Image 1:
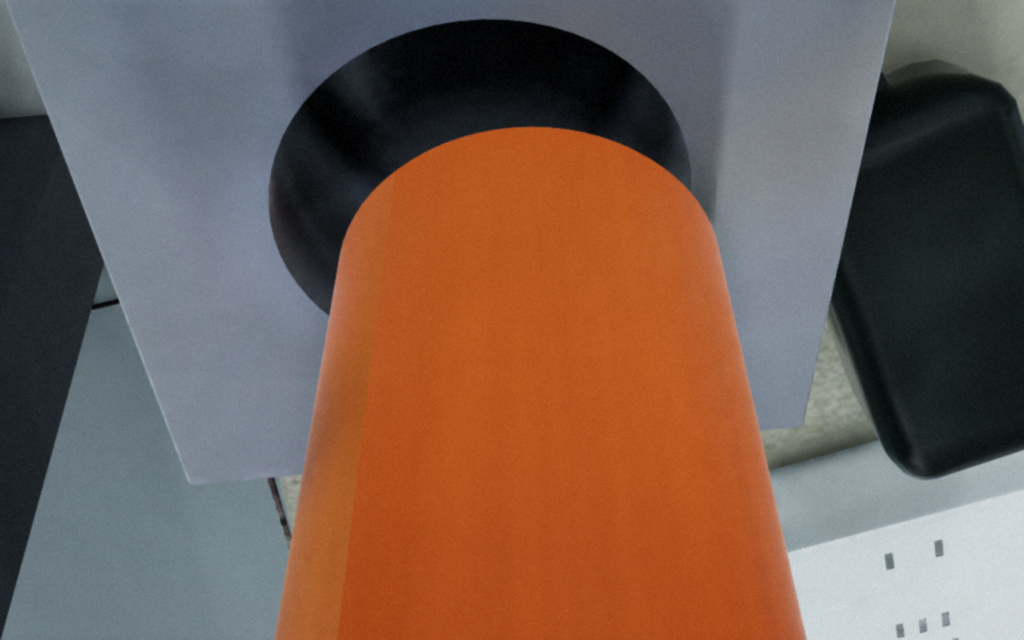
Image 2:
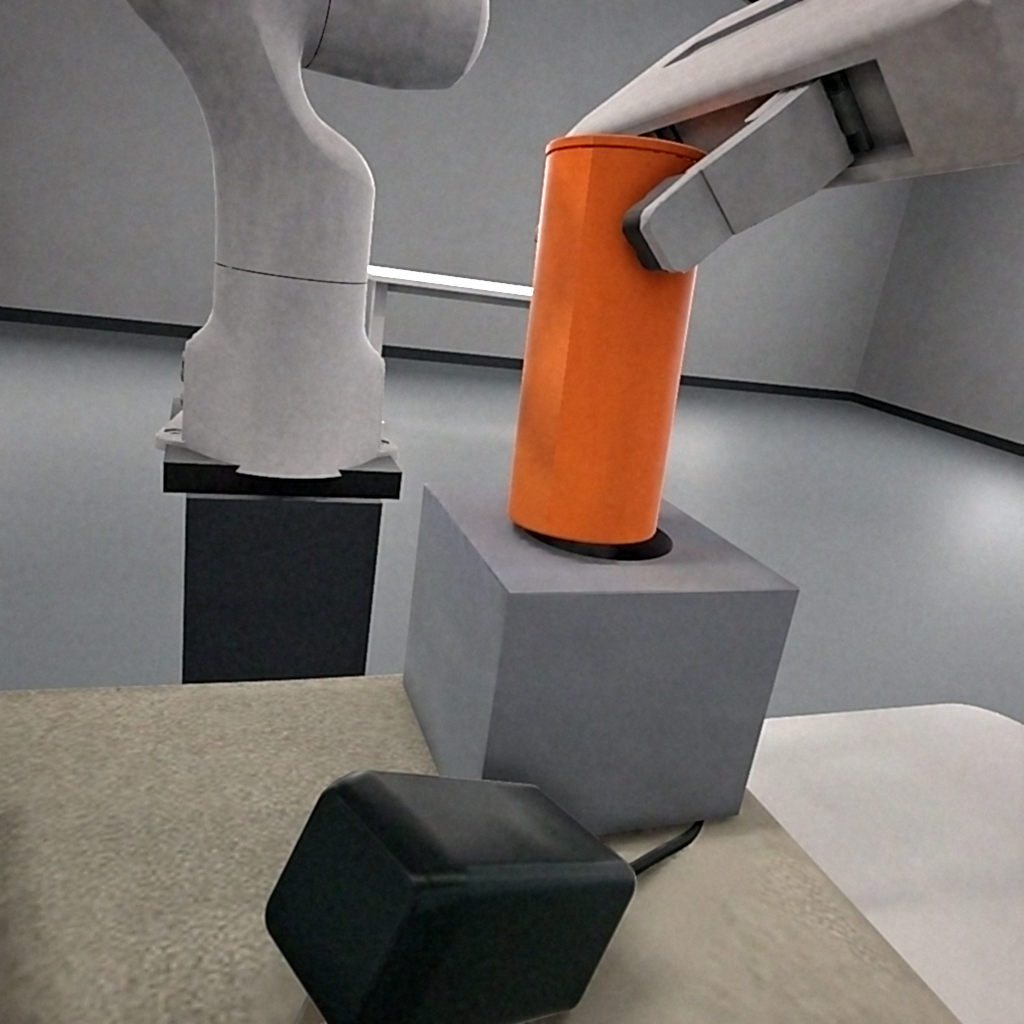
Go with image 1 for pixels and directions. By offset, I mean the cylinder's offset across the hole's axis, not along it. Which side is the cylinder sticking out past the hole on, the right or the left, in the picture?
right
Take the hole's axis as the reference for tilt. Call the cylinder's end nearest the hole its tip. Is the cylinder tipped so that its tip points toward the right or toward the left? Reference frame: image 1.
Its tip points toward the right.
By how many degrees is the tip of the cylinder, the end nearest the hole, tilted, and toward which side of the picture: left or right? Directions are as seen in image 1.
5° to the right
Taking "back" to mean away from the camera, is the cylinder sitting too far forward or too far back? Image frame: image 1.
too far back
